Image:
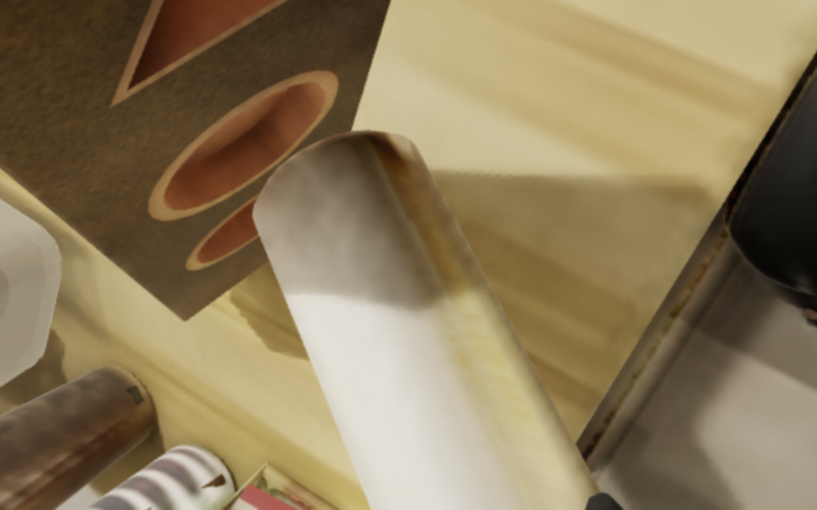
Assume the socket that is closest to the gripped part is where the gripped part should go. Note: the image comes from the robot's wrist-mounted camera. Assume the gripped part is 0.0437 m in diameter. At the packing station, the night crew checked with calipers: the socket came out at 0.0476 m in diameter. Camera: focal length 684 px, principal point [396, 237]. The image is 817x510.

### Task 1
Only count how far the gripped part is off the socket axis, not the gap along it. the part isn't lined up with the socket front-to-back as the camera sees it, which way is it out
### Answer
back, away from the camera

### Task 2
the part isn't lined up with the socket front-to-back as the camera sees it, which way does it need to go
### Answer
forward, toward the camera

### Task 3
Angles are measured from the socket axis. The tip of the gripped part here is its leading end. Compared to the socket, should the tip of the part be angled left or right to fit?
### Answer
Left.

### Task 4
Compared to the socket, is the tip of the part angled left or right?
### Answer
Right.

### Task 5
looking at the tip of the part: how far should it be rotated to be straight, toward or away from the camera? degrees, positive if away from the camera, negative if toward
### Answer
-17°

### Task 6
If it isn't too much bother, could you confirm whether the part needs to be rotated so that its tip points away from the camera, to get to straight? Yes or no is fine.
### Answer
No

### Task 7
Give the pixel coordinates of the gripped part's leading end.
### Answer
[332, 176]

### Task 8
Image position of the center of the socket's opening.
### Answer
[249, 148]

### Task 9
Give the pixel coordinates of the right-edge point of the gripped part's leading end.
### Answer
[402, 140]

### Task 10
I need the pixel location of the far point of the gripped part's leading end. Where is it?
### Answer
[347, 205]

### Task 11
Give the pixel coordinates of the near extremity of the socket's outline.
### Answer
[224, 124]

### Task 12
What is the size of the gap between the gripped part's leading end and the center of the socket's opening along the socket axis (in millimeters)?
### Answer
17 mm

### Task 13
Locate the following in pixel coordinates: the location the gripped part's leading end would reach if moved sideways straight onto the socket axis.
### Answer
[292, 203]

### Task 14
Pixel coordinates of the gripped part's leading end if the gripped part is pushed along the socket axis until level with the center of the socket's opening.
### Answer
[289, 122]
